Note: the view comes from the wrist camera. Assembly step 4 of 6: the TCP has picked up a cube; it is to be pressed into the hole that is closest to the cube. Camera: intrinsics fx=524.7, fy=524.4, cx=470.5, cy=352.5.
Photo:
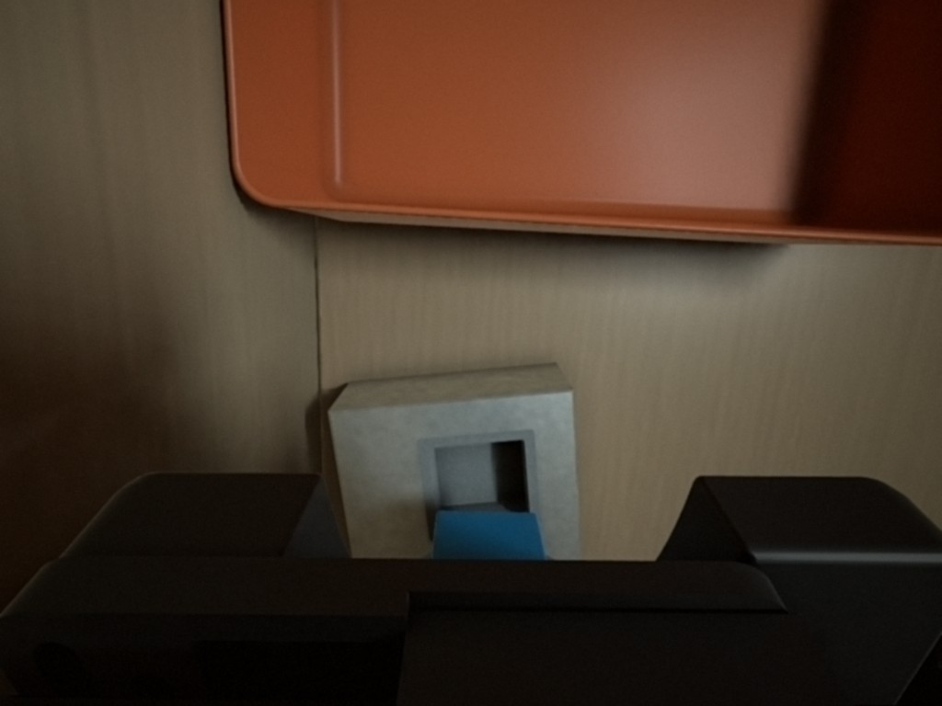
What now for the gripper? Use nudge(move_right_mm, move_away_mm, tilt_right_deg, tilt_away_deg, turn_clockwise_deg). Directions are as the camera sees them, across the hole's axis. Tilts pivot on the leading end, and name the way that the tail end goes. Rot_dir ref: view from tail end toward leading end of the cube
nudge(-0.7, -9.2, 0, -1, -7)
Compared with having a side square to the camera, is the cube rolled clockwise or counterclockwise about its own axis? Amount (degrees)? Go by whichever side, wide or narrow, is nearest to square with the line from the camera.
Clockwise, 4°
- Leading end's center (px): (485, 553)
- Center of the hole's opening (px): (480, 486)
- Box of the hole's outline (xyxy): [427, 439, 530, 532]
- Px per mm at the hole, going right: 2.9
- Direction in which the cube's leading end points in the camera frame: [0.00, -0.25, 0.97]
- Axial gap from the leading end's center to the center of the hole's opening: 24.4 mm
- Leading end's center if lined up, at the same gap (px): (481, 526)
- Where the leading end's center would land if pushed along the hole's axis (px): (483, 510)
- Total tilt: 1°
